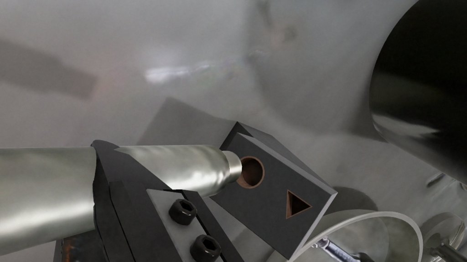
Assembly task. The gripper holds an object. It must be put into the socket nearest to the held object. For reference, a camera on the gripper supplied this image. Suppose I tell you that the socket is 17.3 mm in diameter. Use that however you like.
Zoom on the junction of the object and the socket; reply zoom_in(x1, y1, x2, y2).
zoom_in(150, 90, 320, 260)
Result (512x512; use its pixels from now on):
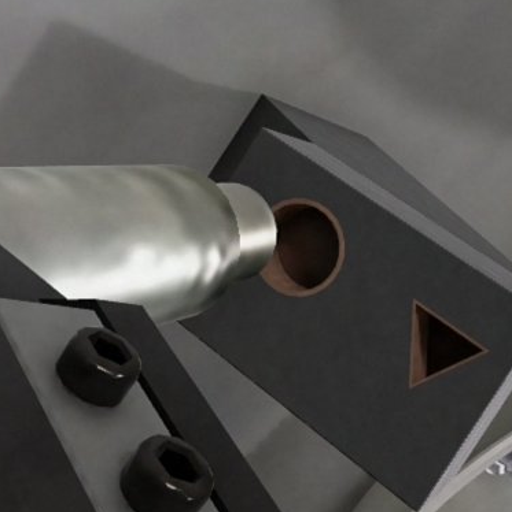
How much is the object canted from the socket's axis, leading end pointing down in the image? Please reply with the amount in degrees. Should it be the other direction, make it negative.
-6
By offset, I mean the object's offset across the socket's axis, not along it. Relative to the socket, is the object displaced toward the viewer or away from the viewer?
Toward the viewer
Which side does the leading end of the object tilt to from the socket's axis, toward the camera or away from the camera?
Toward
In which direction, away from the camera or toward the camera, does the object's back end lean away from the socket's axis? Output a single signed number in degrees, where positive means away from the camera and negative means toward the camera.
4
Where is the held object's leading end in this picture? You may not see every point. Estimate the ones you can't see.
[231, 232]
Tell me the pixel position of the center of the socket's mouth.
[297, 247]
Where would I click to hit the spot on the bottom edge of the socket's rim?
[295, 291]
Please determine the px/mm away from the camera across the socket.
4.7
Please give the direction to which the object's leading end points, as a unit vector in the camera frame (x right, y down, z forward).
[0.45, 0.03, 0.89]
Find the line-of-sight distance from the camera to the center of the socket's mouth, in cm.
20.0 cm
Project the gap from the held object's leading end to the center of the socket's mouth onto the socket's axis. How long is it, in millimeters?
35.4 mm
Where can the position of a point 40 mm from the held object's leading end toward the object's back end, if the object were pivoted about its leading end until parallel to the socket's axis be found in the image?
[106, 224]
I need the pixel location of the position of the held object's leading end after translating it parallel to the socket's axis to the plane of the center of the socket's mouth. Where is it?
[303, 237]
